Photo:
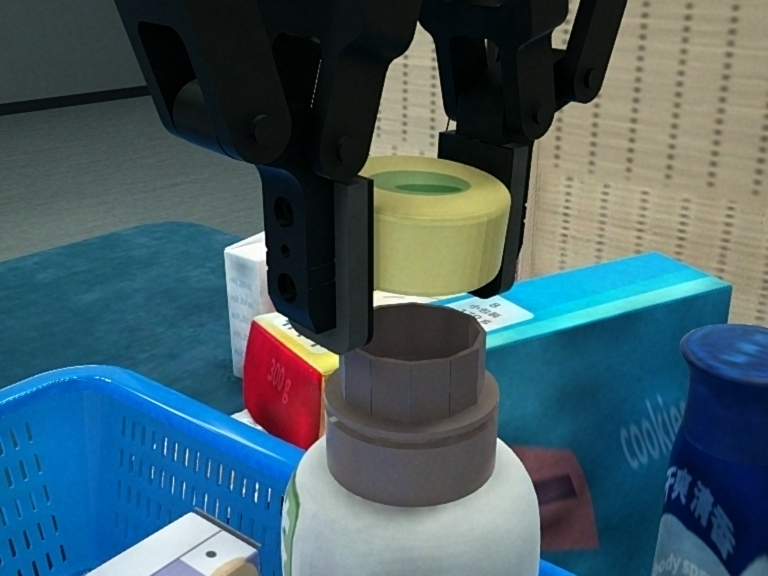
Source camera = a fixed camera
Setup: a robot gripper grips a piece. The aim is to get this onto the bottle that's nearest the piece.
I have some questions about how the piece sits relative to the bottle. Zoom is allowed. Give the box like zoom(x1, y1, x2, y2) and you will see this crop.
zoom(300, 60, 610, 370)
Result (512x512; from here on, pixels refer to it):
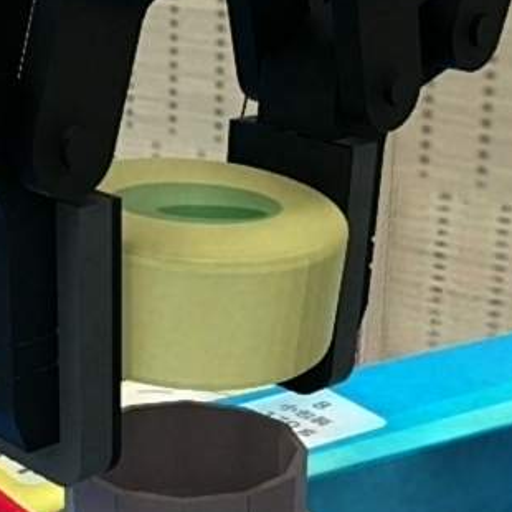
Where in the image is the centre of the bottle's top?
(184, 447)
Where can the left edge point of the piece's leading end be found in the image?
(36, 313)
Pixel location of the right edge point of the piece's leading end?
(329, 339)
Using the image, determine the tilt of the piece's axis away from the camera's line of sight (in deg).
65 degrees
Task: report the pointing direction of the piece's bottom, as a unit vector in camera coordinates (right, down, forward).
[-0.08, 0.89, 0.45]
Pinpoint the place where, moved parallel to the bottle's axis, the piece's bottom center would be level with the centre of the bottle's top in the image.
(182, 445)
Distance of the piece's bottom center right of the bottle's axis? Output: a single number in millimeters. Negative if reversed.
-0.3
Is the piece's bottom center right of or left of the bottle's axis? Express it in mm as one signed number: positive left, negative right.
0.3
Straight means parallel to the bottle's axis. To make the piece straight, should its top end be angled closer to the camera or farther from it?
It should be angled farther from the camera.
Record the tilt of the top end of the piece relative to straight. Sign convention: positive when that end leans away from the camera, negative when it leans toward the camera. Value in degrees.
-5°
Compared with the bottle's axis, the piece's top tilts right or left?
right
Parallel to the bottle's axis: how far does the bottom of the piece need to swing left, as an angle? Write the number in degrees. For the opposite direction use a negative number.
-5
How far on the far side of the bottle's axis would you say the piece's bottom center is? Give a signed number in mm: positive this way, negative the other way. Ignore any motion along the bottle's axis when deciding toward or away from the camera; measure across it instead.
0.6
